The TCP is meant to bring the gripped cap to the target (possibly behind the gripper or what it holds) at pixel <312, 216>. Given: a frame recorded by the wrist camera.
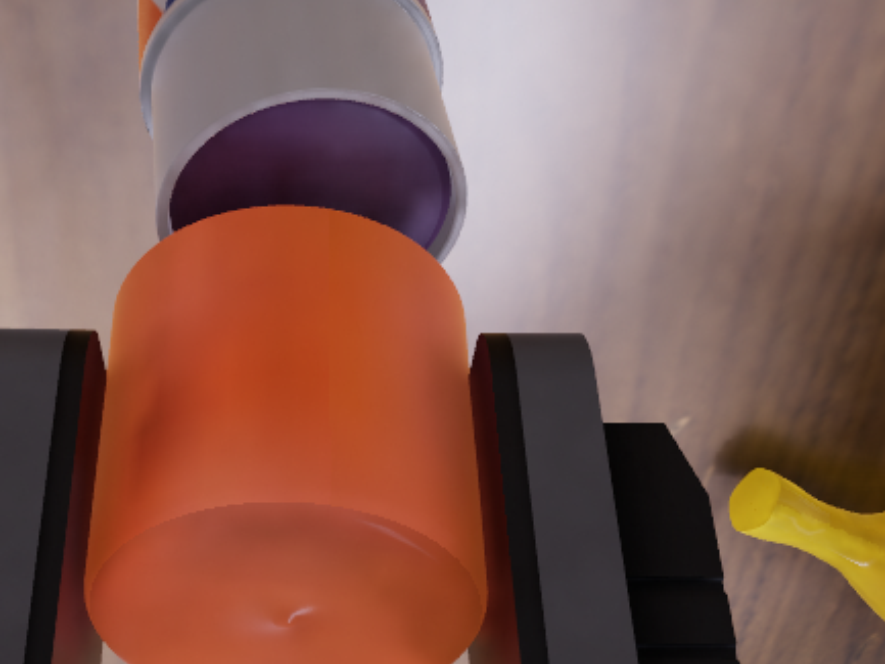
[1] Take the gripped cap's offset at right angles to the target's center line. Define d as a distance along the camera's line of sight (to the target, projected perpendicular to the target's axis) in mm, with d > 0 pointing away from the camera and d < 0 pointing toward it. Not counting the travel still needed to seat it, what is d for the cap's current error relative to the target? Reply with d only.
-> 5
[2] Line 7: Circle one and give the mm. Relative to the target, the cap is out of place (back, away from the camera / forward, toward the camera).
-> Back, away from the camera, 5 mm
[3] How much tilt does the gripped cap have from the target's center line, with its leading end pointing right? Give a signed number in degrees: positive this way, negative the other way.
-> 6
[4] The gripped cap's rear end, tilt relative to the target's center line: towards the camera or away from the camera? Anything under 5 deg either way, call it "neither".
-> neither
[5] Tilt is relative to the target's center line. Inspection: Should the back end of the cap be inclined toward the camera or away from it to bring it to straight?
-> The back end should be inclined 3° toward the camera.
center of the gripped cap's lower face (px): [288, 330]
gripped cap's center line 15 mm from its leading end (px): [286, 493]
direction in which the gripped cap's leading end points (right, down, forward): [0.03, -0.68, 0.74]
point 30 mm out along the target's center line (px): [363, 528]
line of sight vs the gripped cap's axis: 49 deg
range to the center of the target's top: 11.3 cm
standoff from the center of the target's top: 7 mm
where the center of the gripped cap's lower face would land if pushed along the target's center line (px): [280, 266]
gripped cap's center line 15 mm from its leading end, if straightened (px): [308, 485]
